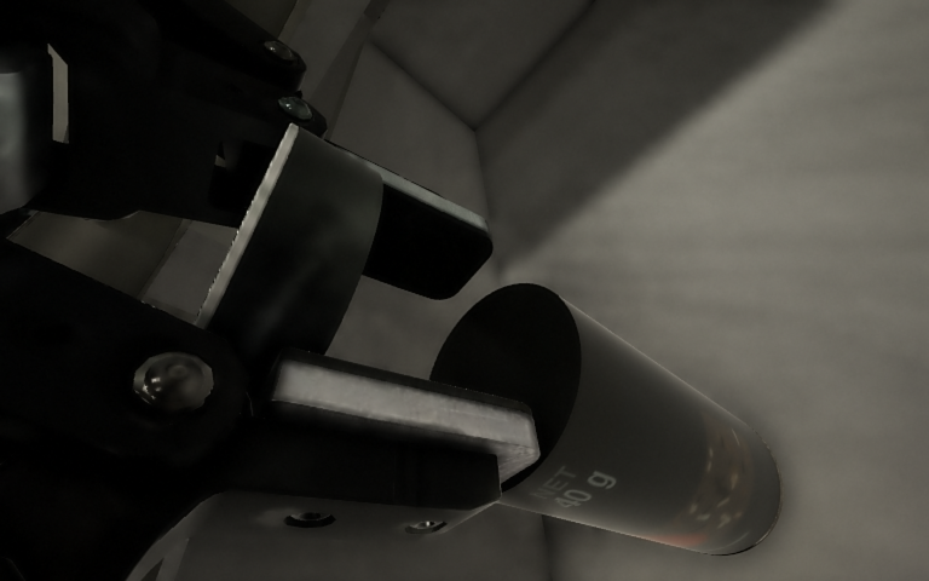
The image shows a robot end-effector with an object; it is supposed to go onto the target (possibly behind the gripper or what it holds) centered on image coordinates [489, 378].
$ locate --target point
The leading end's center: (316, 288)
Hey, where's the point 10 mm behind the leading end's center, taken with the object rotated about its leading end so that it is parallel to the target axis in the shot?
(251, 257)
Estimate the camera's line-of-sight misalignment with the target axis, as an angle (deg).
51
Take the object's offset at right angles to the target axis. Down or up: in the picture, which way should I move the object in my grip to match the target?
down
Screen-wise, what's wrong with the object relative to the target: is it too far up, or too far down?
It's too far up on the screen.
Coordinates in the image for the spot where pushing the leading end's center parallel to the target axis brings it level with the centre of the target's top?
(479, 366)
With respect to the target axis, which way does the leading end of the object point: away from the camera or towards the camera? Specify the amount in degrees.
2° towards
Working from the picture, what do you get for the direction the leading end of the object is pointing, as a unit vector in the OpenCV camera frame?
[0.79, 0.38, 0.48]
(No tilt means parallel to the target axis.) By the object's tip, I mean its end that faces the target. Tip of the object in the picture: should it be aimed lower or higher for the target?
lower
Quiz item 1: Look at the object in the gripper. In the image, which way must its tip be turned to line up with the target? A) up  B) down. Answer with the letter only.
B
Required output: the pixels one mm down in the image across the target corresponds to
5.4
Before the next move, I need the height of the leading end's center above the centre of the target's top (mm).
35.0
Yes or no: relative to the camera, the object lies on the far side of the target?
Yes
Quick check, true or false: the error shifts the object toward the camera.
False
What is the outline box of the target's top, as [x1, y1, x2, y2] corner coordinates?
[423, 282, 580, 495]
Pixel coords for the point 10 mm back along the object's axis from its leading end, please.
(248, 262)
